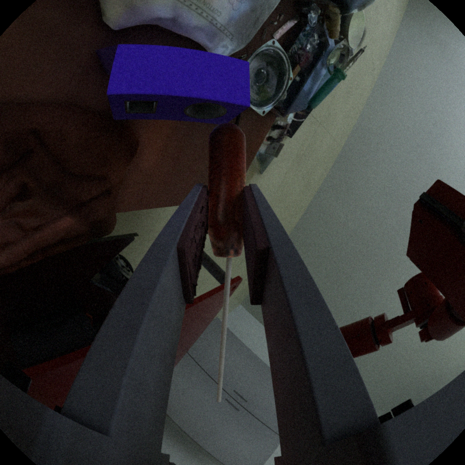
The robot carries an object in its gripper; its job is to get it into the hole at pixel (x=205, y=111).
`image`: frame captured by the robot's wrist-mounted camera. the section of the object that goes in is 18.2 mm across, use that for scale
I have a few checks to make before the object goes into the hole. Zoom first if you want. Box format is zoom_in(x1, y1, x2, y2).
zoom_in(130, 70, 350, 290)
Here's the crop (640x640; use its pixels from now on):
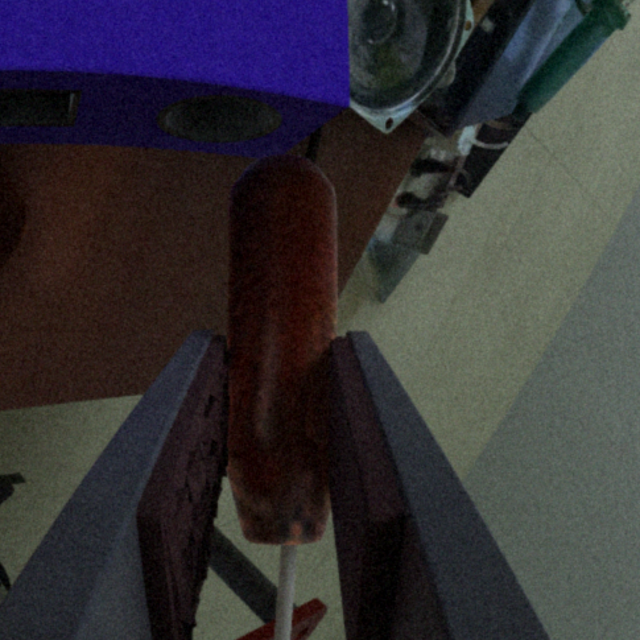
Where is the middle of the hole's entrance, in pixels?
(218, 120)
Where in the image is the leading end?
(283, 168)
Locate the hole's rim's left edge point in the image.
(165, 122)
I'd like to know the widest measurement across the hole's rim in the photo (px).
107 px
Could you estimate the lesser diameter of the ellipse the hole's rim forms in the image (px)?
40 px
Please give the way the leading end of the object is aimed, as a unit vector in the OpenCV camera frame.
[0.01, -1.00, 0.03]
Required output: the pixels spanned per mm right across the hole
5.0
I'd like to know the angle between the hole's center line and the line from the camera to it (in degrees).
66.7 degrees
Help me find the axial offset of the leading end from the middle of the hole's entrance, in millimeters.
16 mm
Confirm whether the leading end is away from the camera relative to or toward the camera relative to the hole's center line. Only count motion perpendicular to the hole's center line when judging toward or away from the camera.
toward
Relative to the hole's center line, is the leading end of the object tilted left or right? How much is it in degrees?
right, 1.5 degrees
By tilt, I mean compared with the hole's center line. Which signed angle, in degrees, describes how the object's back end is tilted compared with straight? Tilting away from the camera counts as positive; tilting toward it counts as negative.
-11.5°
